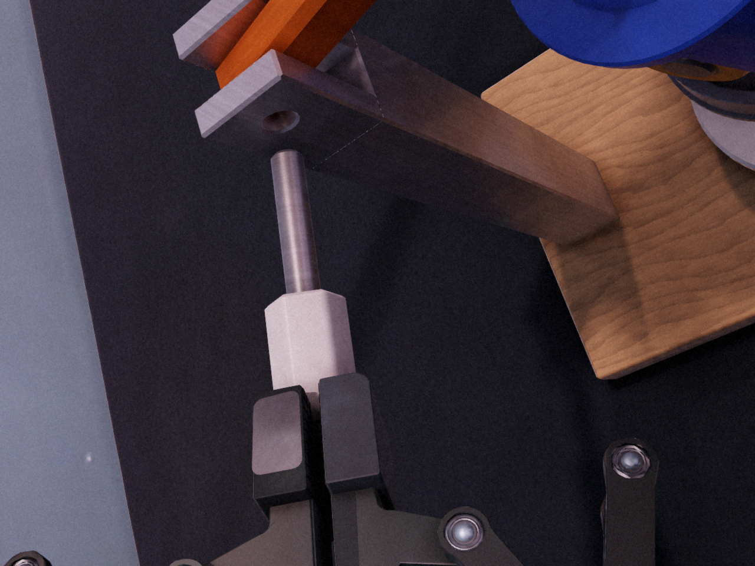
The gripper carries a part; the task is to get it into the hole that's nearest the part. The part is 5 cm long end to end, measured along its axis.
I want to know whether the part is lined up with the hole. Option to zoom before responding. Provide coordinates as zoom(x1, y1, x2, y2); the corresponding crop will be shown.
zoom(240, 80, 470, 310)
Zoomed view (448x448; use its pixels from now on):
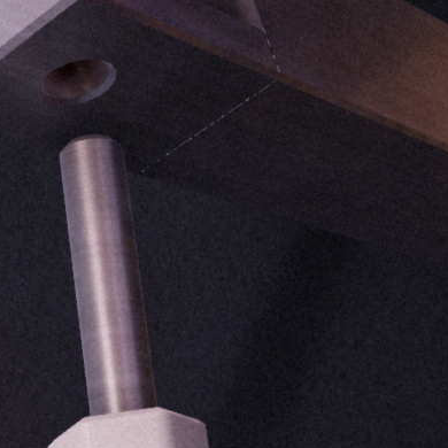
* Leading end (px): x=90, y=144
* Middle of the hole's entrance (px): x=76, y=81
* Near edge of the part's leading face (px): x=85, y=130
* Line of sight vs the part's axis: 63.9°
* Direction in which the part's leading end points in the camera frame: [-0.14, -0.95, 0.29]
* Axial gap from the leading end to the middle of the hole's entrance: 3.6 mm
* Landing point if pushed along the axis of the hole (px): x=80, y=111
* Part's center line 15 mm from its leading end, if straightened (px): x=135, y=286

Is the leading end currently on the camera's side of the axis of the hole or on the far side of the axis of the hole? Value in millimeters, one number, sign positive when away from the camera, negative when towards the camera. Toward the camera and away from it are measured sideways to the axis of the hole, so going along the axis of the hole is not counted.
5.6
